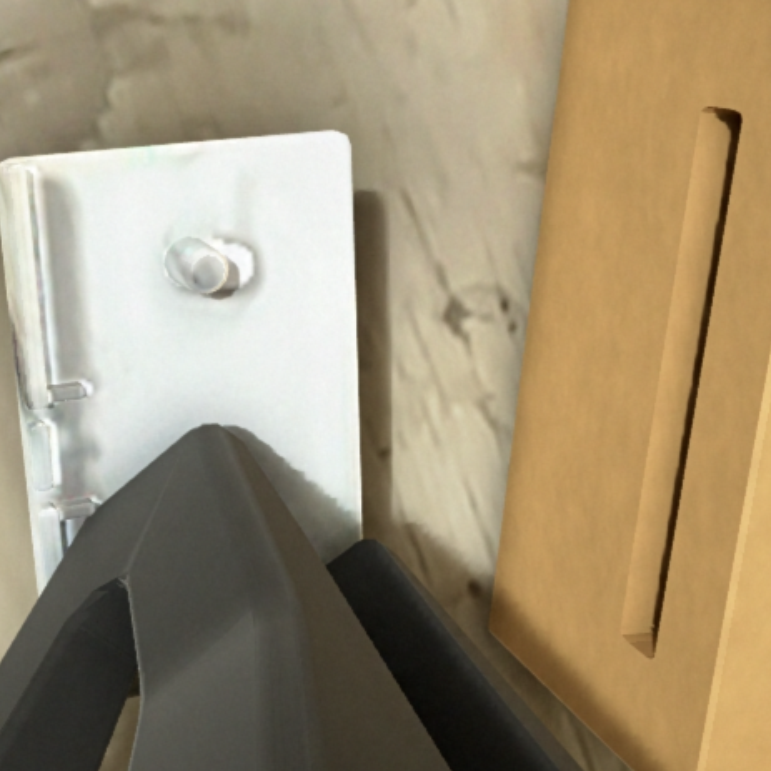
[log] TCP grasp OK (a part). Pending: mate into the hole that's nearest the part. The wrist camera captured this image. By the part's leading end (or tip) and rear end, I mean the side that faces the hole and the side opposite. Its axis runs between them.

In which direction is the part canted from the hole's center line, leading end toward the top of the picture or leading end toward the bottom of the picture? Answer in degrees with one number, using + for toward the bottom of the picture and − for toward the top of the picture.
-8
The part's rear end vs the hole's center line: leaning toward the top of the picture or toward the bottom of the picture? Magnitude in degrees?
Down, 8°
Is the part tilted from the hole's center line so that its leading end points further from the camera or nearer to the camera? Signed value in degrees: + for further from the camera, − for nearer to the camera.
1
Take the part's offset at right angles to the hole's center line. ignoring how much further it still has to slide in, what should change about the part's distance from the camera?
make it closer
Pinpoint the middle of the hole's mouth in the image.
(676, 392)
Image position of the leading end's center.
(355, 401)
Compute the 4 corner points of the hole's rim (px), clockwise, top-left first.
(701, 104), (743, 110), (653, 663), (619, 635)
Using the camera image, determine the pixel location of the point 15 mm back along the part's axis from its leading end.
(178, 430)
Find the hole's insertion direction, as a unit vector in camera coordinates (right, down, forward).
[0.95, -0.01, 0.31]
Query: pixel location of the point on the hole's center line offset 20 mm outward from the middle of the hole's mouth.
(461, 395)
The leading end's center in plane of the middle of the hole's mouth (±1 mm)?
No
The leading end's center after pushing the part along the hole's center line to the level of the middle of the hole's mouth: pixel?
(648, 397)
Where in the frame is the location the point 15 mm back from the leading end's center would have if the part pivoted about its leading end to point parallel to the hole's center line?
(175, 403)
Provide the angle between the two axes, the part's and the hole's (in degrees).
8°
